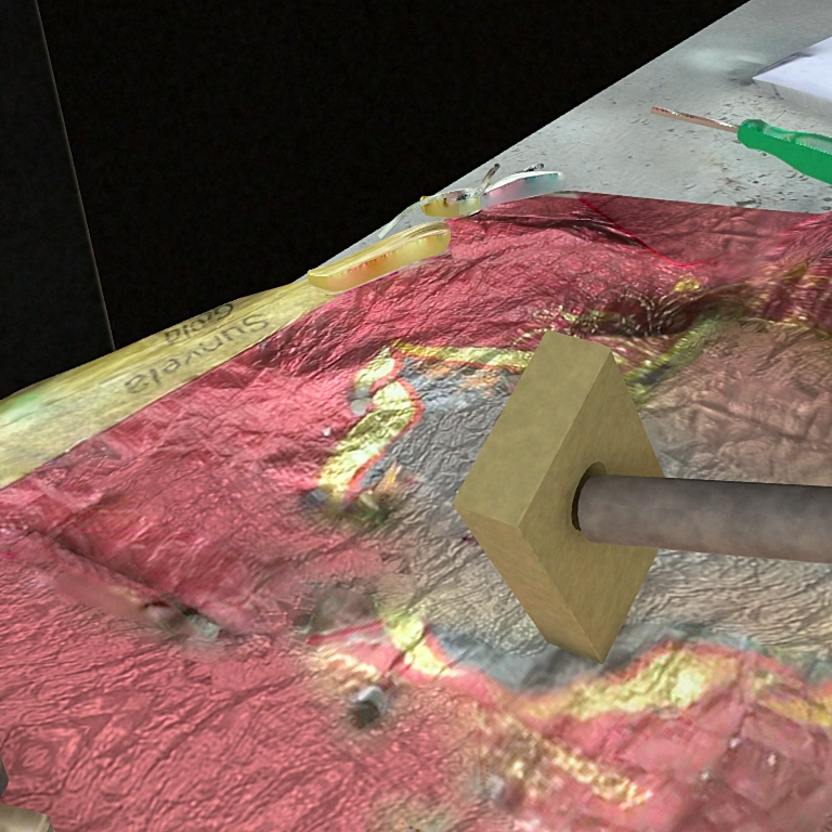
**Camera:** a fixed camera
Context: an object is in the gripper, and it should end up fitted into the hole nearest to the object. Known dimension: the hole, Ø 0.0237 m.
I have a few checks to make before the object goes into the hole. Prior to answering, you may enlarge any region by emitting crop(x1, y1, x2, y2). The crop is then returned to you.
crop(482, 430, 832, 780)
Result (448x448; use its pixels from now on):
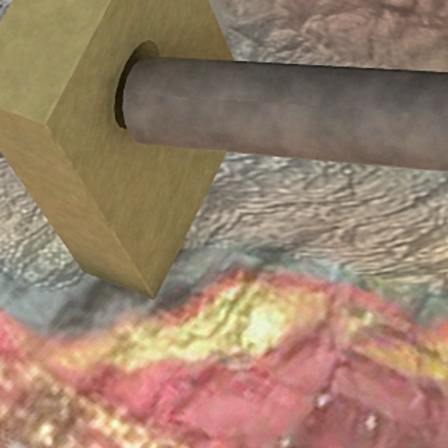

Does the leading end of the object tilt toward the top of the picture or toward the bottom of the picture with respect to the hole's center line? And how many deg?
12° down

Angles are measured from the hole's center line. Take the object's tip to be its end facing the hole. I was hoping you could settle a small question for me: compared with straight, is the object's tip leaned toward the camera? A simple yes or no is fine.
No

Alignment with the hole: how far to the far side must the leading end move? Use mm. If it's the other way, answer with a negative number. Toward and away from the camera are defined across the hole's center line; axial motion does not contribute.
4.2

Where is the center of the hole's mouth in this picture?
(137, 84)

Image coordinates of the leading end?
(147, 100)

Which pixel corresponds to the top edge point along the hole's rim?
(152, 40)

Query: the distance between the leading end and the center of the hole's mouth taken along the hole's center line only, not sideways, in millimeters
5.9

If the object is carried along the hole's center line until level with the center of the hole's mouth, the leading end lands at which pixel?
(127, 93)

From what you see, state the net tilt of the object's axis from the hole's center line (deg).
17
